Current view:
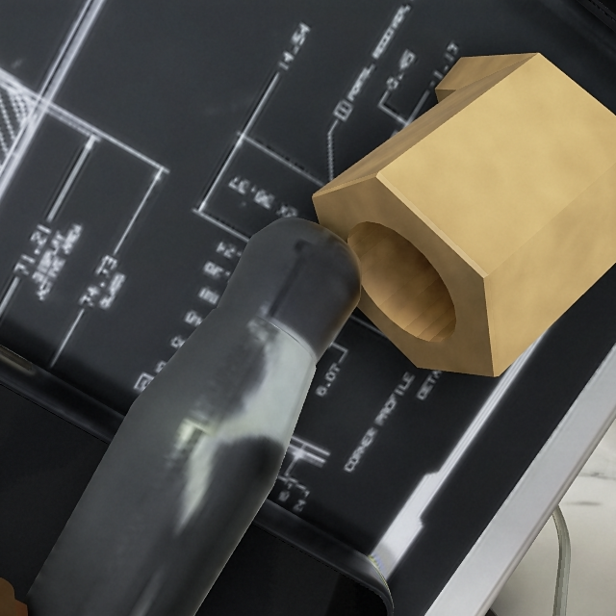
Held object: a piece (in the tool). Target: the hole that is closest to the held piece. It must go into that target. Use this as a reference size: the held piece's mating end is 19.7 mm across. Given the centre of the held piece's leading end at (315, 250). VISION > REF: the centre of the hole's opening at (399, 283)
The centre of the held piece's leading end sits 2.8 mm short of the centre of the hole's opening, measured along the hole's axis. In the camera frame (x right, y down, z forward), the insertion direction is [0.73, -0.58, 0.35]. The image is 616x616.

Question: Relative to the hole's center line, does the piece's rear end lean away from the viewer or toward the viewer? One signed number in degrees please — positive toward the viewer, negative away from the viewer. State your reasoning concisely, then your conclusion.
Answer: If it were straight, the piece would be seen about 66° from end-on
It's seen about 63° from end-on
Its rear end leans 66 - 63 = 3° toward the viewer, so its leading end points away from the viewer
Answer: +3

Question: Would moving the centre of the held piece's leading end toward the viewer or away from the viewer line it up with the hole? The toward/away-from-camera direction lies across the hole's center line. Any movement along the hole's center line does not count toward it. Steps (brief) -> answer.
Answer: Leading end at (315, 250), hole at (399, 283)
Gap along the axis ≈ 2.8 mm
Pushed straight in, it lands at (329, 240)
Its miss has a component of 27.4 px away from the viewer
Scale that way ≈ 3.06 px/mm
Offset = 27.4 / 3.06 = 9.0 mm
Answer: toward

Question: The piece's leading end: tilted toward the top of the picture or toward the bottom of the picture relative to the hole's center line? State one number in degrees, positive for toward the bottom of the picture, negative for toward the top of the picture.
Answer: -20

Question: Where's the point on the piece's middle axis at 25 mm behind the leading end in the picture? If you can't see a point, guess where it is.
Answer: (234, 391)

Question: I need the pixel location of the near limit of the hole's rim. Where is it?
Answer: (431, 263)

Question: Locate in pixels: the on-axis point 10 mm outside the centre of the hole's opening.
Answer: (348, 325)

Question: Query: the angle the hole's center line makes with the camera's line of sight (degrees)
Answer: 62 degrees

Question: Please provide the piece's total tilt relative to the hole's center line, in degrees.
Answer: 21 degrees
